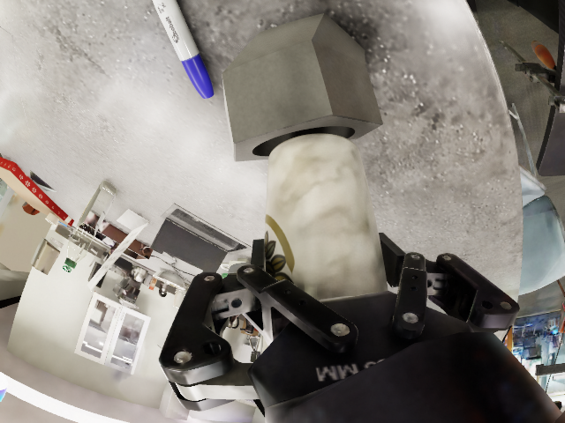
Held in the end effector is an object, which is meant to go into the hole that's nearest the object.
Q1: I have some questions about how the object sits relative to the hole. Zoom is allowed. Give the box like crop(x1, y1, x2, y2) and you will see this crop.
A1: crop(140, 40, 400, 300)
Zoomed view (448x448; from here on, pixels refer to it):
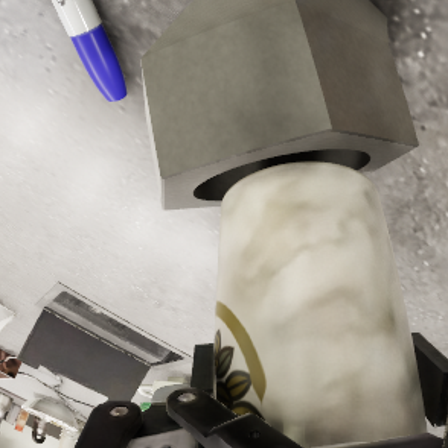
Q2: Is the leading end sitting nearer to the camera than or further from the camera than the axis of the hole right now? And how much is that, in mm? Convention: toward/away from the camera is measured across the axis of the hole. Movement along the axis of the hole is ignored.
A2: Can't tell exactly from this view: somewhere between 7.0 mm nearer and 7.0 mm further. I'd look again from closer, or from another side.
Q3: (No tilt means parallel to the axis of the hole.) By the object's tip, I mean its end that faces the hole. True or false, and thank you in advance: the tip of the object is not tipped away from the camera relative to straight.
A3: False
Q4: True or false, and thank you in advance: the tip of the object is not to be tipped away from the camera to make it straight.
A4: True
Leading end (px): (299, 199)
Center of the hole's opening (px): (282, 178)
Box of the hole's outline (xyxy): [193, 149, 370, 200]
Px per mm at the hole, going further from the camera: 0.5
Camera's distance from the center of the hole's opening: 18.9 cm
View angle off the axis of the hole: 78 deg
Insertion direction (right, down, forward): [-0.20, -0.98, -0.04]
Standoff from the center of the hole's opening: 10.8 mm
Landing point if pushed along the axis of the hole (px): (293, 175)
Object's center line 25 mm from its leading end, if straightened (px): (311, 258)
